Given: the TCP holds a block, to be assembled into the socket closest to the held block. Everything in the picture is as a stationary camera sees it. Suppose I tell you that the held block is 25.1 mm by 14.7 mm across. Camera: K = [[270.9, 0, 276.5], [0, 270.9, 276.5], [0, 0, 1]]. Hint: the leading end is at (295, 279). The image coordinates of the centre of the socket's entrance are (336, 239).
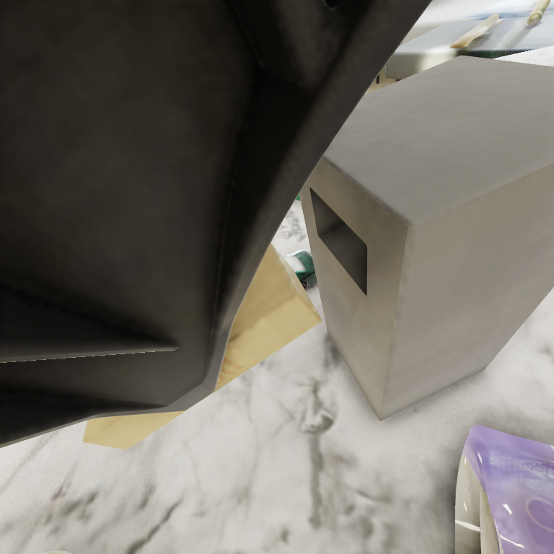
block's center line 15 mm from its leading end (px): (254, 307)
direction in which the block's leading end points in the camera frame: [0.81, -0.57, -0.15]
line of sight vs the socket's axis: 72°
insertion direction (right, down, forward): [0.91, -0.41, 0.06]
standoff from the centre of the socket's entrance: 13.3 mm
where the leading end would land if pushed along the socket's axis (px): (336, 260)

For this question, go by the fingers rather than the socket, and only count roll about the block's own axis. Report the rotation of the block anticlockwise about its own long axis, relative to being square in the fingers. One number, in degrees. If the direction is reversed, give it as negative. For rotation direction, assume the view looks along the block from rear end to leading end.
+8

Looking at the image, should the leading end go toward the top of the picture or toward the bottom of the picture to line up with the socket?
up

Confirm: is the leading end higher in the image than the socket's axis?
no

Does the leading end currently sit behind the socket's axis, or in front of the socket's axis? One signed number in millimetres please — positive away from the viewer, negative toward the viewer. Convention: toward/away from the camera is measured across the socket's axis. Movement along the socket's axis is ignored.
+8.4

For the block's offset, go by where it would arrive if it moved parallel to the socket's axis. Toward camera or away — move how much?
8.4 mm toward the camera.

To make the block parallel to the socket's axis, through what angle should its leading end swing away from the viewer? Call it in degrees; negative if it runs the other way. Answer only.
+12

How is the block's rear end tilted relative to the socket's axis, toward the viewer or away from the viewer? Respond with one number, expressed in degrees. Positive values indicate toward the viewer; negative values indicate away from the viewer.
-12

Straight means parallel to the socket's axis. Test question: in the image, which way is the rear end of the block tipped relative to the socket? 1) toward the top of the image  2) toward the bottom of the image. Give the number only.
2

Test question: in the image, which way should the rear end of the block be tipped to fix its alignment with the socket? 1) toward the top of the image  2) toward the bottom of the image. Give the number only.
1

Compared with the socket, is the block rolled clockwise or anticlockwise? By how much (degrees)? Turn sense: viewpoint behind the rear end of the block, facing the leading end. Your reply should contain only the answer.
6° anticlockwise

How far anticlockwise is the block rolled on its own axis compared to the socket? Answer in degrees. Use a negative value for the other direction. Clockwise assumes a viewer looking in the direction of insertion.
+6
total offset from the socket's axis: 10.0 mm
